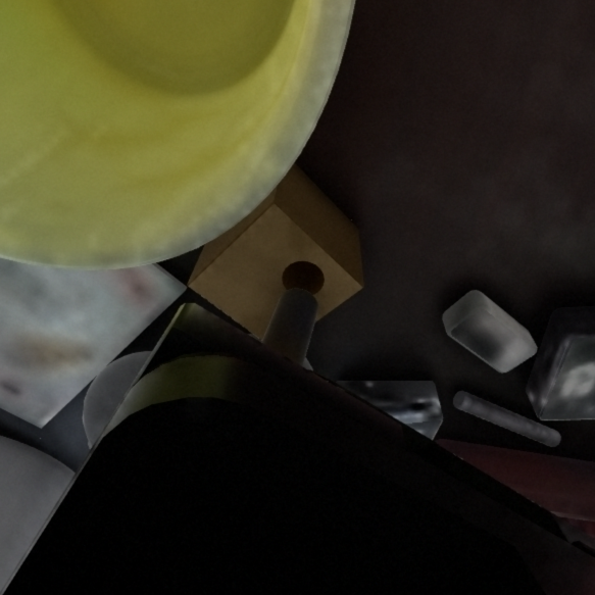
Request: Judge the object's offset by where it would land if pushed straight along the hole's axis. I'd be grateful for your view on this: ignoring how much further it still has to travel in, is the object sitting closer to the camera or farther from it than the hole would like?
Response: farther
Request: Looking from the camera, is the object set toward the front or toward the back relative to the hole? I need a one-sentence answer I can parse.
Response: It is set toward the back.
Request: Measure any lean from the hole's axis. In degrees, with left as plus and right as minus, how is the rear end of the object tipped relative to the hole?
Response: +8°
